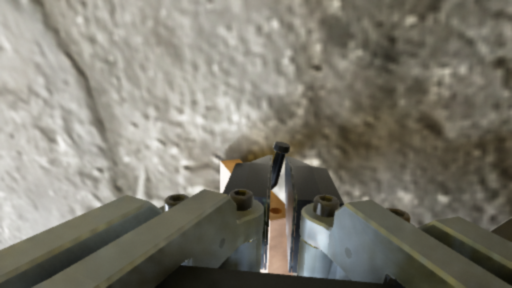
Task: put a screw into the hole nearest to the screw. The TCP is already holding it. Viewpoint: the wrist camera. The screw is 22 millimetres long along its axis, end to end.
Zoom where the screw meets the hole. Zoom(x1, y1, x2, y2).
zoom(220, 130, 330, 240)
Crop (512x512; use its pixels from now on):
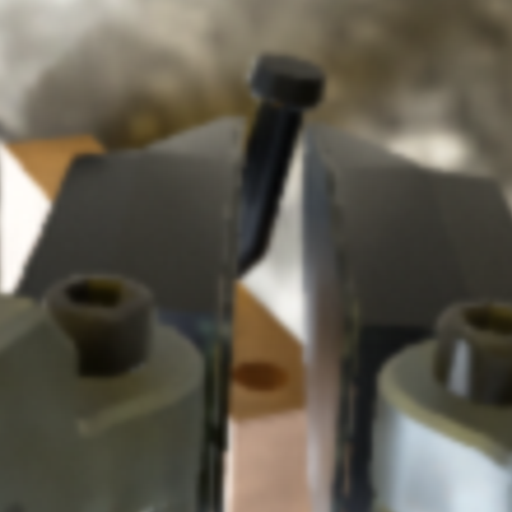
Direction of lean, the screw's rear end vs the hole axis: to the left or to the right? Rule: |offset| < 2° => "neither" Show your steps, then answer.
Leading end at (237, 277)
20 mm back along its center line: (286, 86)
If it were straight, that would be at (245, 80)
The difference has a component of 40.8 px to the right
At about 10.8 px/mm, that's 40.8 / 10.8 = 3.8 mm
Its rear end leans asin(3.8 / 20) = 11° that way, so its leading end points to the left
=> Right
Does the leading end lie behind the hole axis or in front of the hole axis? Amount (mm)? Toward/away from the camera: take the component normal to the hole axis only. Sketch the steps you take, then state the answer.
Leading end at (237, 277), hole at (260, 376)
Gap along the axis ≈ 4.9 mm
Pushed straight in, it lands at (235, 322)
Its miss has a component of 51.8 px away from the viewer
Scale that way ≈ 5.08 px/mm
Offset = 51.8 / 5.08 = 10.2 mm
=> Behind, 10.2 mm
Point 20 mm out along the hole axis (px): (270, 170)
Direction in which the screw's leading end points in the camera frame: [-0.21, 0.93, 0.30]
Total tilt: 11°
